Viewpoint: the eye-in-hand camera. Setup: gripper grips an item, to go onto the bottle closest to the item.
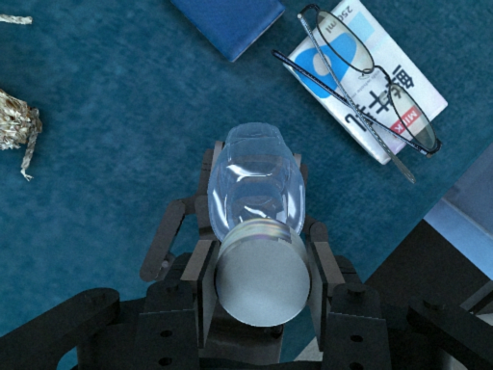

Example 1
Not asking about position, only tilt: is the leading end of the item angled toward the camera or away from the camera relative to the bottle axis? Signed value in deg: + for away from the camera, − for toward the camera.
0

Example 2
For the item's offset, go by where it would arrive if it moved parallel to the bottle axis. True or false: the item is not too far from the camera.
False

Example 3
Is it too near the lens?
No

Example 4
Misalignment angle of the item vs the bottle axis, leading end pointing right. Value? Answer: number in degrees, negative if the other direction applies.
1

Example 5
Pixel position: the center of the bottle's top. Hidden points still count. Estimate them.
(257, 224)

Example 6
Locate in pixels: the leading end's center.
(262, 260)

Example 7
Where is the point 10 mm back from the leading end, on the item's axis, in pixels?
(262, 272)

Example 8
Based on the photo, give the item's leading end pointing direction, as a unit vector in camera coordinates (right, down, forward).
[0.04, -0.27, 0.96]

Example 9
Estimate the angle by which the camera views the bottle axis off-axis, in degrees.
21 deg

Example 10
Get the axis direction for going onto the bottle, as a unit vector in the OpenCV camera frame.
[0.02, -0.27, 0.96]

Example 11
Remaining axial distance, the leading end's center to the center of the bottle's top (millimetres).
28.4 mm

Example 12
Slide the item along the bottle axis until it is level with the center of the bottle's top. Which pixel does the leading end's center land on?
(261, 231)

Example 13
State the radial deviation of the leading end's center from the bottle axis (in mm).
4.1 mm
